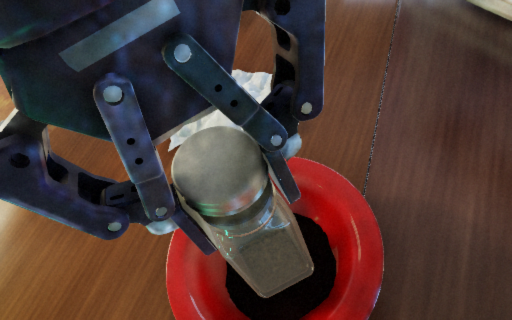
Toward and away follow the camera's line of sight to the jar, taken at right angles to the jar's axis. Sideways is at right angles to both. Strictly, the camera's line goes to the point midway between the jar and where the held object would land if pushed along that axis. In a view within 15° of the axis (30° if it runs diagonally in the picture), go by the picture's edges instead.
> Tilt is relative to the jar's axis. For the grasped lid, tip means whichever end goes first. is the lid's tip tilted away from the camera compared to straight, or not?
yes

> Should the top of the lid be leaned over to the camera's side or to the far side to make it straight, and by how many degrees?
To the far side, 4 degrees.

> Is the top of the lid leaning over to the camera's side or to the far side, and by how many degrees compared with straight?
To the camera's side, 4 degrees.

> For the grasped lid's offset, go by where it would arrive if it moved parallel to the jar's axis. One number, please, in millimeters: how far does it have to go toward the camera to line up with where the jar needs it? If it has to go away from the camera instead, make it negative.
+4 mm

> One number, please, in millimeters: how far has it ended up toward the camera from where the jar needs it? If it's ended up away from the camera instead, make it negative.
-4 mm

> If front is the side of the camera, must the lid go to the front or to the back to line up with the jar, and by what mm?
To the front, 4 mm.
